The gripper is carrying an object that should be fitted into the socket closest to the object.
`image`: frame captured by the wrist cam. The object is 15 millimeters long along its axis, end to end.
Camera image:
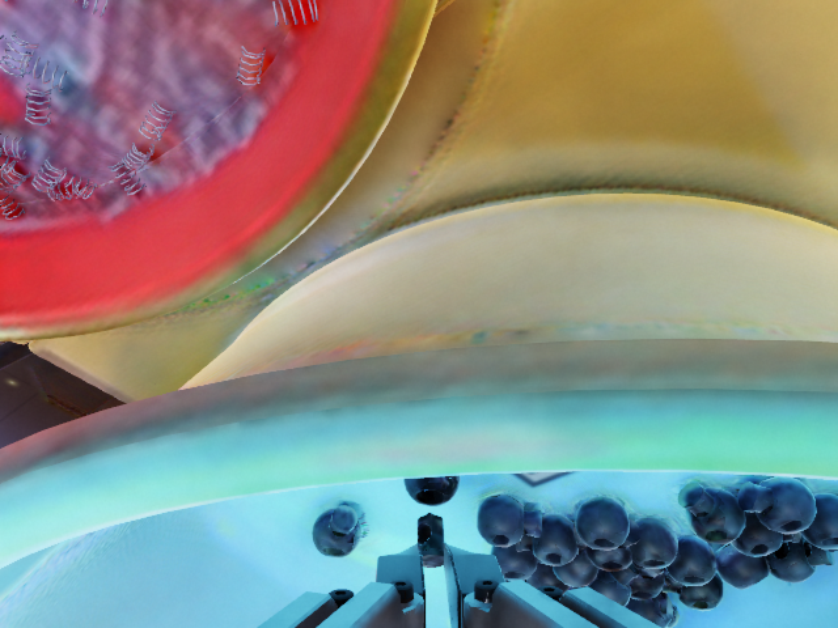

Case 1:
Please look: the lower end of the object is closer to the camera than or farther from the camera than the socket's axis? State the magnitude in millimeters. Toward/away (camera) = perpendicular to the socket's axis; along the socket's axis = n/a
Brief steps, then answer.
Leading end at [429, 514], socket at [430, 497]
Gap along the axis ≈ 3.2 mm
Pushed straight in, it lands at [430, 505]
Its miss has a component of 8.0 px farther from the camera
Scale that way ≈ 1.53 px/mm
Offset = 8.0 / 1.53 = 5.2 mm
So: 5.2 mm farther
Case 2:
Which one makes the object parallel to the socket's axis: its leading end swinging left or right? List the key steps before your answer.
Leading end at [429, 514]
10 mm back along its center line: [431, 544]
If it were straight, that would be at [428, 544]
The difference has a component of 3.1 px right
At about 3.25 px/mm, that's 3.1 / 3.25 = 1.0 mm
Its tail end leans asin(1.0 / 10) = 6° that way, so its leading end points left
So: Right
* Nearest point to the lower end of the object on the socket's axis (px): [429, 506]
